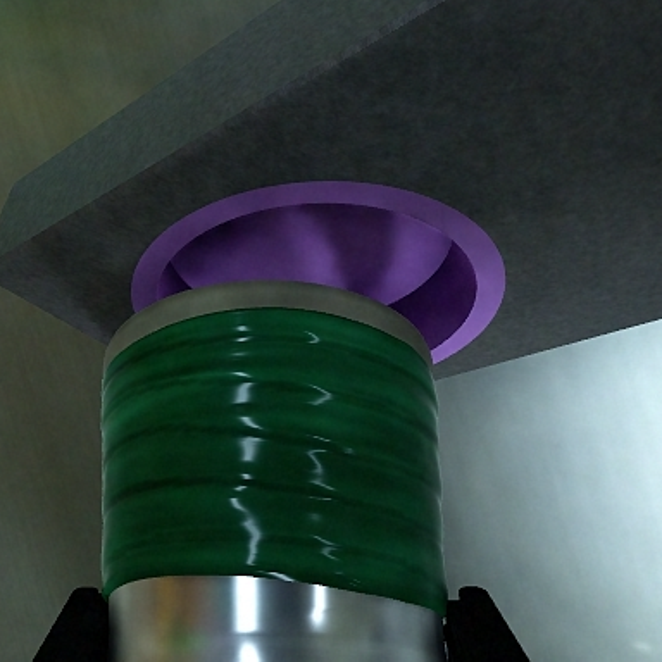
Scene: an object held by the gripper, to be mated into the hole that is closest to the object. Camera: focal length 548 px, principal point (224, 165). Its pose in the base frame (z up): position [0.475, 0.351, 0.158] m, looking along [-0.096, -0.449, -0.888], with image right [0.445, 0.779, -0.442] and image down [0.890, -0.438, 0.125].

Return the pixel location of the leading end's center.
(265, 373)
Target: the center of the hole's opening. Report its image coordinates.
(312, 309)
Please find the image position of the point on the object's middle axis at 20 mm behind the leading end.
(268, 497)
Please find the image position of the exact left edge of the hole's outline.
(158, 313)
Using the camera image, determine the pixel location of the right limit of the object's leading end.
(430, 370)
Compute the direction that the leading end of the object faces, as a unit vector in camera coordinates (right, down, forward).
[0.04, -0.67, 0.74]
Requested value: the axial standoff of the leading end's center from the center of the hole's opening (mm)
11.6 mm
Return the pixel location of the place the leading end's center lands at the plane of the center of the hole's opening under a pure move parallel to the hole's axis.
(264, 316)
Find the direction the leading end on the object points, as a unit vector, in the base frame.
[-0.65, -0.01, -0.76]
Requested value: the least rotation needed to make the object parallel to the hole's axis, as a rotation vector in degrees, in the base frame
[0, 1, 0]
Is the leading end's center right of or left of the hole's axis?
Left
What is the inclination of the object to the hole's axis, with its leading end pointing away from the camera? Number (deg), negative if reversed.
1
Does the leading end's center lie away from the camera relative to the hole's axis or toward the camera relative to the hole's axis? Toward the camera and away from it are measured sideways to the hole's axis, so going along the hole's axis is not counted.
Away
